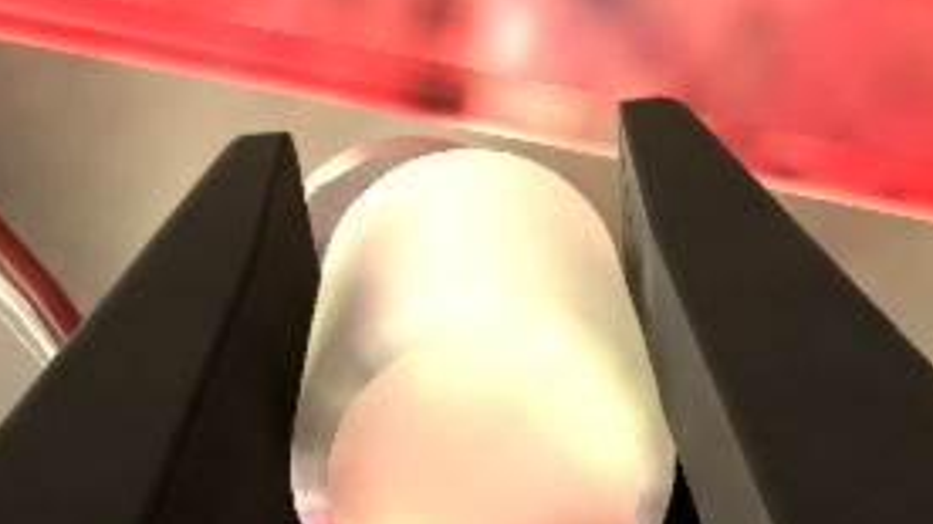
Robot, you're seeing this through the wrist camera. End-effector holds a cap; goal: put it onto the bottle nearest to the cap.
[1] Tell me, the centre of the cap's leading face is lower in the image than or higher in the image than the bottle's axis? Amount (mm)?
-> Lower, 2.0 mm
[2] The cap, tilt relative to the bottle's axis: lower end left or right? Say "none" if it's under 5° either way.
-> none
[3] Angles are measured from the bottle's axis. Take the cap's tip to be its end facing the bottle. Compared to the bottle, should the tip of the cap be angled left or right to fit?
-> Right.
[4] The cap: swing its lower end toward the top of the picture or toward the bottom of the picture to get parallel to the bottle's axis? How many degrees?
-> Down, 21°
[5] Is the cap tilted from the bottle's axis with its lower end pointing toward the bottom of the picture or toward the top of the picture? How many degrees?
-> Up, 21°
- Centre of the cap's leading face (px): (470,287)
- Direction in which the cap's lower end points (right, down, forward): [-0.02, -0.25, 0.97]
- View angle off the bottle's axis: 4°
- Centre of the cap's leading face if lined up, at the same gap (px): (390,251)
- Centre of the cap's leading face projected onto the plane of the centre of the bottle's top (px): (470,291)
